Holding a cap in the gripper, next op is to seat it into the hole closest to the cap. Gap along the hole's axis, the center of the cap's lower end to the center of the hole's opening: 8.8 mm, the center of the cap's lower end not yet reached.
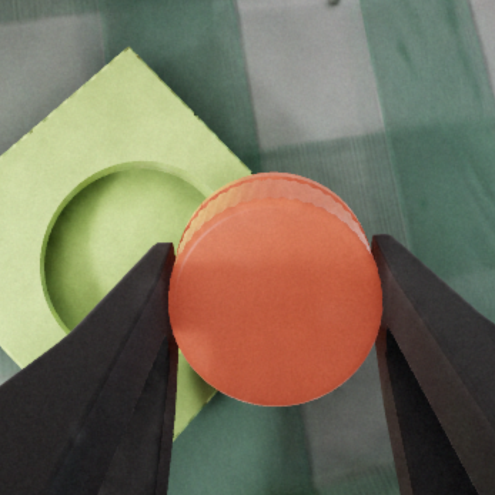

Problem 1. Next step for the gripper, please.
Tilt the cap's tail end 12° right and 19° up in the image, pivoting on its leading end. Shift the cap 0.0217 m left and 0.0017 m up in the image. Then push it straight in.
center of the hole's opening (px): [142, 258]
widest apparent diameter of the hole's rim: 205 px
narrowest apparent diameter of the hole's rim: 196 px
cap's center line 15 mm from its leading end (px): [275, 301]
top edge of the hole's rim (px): [146, 160]
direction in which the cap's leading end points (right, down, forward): [0.01, -0.08, 1.00]
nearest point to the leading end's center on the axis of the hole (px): [145, 257]
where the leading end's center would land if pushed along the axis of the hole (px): [262, 268]
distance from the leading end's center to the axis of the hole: 0.0217 m
